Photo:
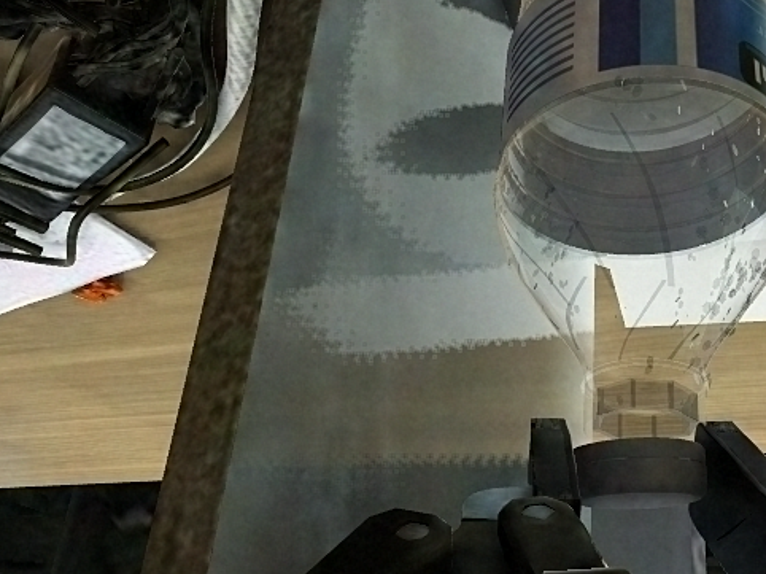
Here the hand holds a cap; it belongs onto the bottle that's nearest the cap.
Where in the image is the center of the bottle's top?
[644, 426]

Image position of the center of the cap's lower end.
[634, 451]

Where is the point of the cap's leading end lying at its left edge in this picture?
[566, 455]

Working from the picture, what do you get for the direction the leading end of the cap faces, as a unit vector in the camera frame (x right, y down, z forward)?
[-0.01, -0.95, 0.31]

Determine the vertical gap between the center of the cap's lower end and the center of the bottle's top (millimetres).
6.1

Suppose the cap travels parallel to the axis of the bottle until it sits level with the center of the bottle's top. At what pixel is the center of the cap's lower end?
[634, 422]

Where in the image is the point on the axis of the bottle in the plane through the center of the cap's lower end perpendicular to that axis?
[644, 455]

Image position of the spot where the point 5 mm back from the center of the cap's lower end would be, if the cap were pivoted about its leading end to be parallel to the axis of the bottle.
[634, 476]

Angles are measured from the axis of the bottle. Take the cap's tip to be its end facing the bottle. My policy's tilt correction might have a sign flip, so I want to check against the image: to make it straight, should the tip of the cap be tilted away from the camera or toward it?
The tip should be tilted away from the camera.

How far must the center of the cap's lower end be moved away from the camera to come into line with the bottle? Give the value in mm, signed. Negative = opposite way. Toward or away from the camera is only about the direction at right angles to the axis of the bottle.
2.2

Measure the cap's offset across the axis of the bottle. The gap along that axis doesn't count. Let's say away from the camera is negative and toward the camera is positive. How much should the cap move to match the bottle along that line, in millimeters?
-2.2 mm

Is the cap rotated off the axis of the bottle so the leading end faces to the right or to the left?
left

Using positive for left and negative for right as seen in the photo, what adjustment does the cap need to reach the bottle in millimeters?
-1.9 mm

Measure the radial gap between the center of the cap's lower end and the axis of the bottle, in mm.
2.9

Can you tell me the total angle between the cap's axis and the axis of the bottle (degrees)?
8.2
